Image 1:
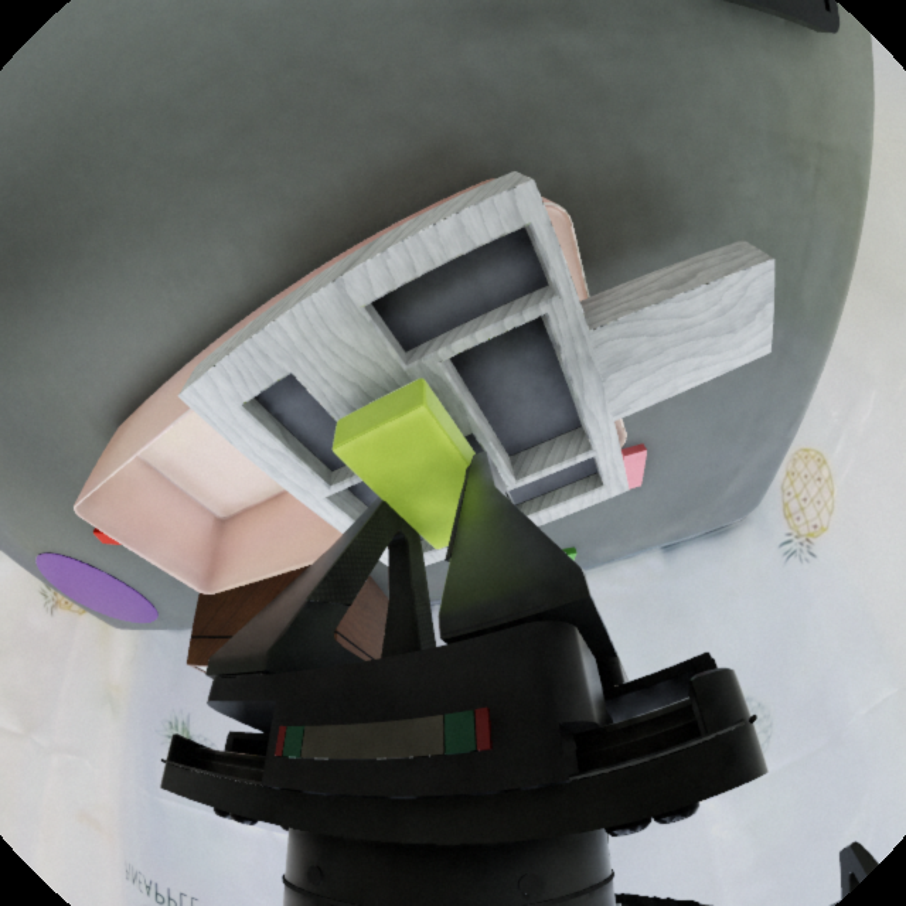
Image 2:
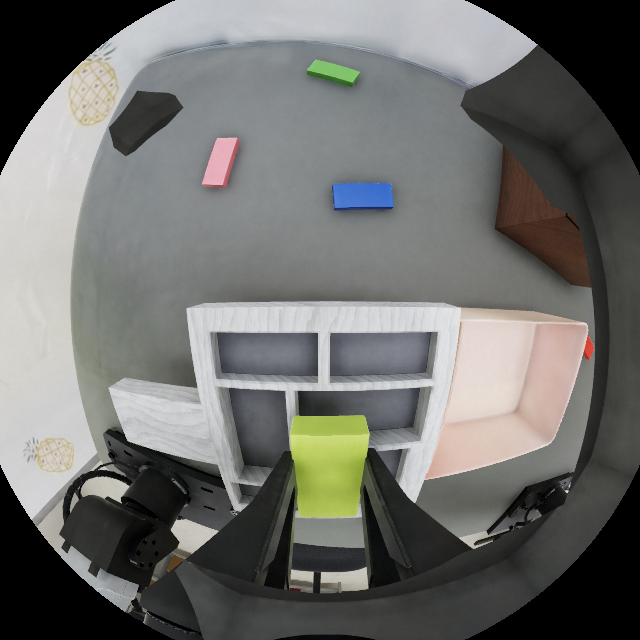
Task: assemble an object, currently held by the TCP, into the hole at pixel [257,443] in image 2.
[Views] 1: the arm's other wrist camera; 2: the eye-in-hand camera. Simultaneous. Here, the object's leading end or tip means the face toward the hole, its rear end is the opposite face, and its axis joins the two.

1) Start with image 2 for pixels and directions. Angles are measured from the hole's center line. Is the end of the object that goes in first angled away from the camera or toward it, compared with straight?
toward
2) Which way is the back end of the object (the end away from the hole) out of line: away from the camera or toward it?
Away from the camera
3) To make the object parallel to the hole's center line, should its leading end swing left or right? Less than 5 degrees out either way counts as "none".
none
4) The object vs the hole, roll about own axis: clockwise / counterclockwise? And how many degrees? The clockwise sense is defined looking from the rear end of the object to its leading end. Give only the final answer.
1 degree counterclockwise
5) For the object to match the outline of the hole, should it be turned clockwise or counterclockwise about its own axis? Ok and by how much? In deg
1 degree clockwise
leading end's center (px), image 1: [429, 461]
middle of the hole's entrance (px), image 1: [529, 412]
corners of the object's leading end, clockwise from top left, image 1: [335, 419], [422, 374], [504, 495], [433, 522]
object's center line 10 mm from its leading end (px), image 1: [430, 485]
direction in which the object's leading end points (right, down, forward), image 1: [-0.09, -0.70, 0.71]
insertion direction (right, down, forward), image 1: [-0.11, -0.72, 0.69]
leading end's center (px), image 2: [328, 464]
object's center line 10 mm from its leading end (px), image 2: [328, 480]
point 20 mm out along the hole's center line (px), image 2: [246, 472]
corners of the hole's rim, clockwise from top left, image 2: [215, 386], [286, 390], [293, 485], [237, 479]
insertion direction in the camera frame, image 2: [0.01, -0.19, 0.98]
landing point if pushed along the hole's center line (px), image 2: [328, 453]
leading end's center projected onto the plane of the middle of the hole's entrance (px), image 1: [427, 445]
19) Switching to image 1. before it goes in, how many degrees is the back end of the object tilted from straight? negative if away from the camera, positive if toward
+2°
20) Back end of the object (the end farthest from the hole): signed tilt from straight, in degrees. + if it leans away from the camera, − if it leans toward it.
-2°
